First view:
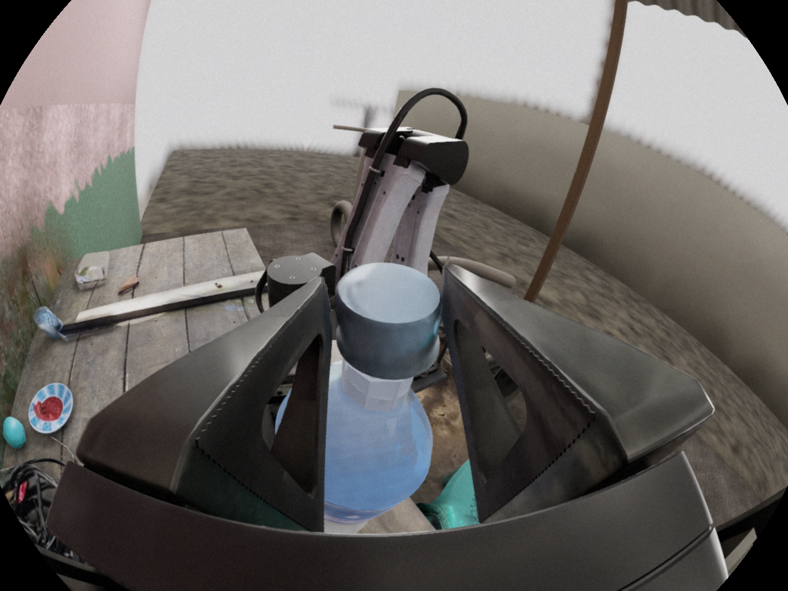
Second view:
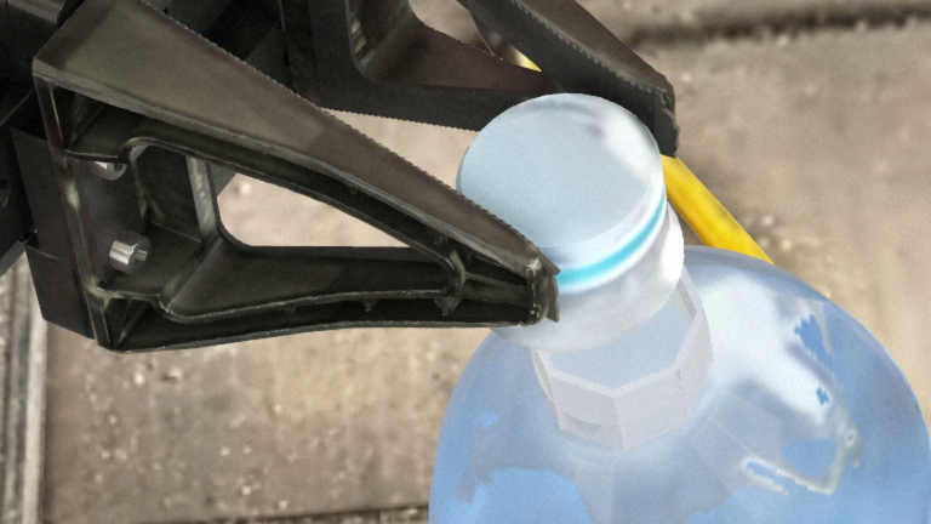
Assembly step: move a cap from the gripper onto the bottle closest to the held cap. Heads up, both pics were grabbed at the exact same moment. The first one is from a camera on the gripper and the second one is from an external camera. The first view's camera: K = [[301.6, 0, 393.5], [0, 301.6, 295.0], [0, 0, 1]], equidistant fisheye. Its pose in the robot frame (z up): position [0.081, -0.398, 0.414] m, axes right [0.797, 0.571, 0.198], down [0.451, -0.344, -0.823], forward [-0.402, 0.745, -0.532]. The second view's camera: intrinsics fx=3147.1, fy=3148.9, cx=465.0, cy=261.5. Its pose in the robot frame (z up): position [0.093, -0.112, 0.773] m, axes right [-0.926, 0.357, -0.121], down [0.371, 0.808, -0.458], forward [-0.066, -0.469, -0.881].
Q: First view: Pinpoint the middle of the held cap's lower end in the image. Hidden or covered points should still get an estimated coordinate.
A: (387, 339)
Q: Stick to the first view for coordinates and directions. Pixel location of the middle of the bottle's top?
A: (382, 353)
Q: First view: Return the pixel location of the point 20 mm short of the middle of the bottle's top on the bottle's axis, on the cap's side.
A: (392, 311)
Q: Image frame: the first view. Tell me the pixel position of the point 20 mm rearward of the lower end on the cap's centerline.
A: (393, 290)
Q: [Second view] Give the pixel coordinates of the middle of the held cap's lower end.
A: (572, 260)
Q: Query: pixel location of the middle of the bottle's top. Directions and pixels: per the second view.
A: (612, 315)
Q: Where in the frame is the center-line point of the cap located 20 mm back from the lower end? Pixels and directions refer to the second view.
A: (558, 182)
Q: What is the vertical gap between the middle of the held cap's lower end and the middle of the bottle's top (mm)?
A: 13 mm
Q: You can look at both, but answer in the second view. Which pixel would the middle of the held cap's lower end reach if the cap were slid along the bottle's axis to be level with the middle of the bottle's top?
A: (580, 297)
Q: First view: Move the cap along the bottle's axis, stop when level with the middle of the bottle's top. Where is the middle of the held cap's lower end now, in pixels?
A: (381, 365)
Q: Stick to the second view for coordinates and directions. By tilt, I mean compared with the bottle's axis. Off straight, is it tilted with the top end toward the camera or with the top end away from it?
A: Top away
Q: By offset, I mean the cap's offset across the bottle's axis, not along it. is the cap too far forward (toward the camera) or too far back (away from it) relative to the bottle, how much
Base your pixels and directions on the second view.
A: too far back, 4 mm
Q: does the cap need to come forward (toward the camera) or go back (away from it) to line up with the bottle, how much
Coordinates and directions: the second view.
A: forward, 4 mm
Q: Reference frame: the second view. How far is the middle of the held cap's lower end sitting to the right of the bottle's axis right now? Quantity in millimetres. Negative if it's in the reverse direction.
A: -4
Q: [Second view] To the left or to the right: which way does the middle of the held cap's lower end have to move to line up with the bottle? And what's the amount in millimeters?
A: right, 4 mm
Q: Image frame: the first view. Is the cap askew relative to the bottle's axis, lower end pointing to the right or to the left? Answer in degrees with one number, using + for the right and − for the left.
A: +5
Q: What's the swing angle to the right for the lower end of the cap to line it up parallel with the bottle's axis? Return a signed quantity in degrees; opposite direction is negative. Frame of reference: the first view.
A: -5
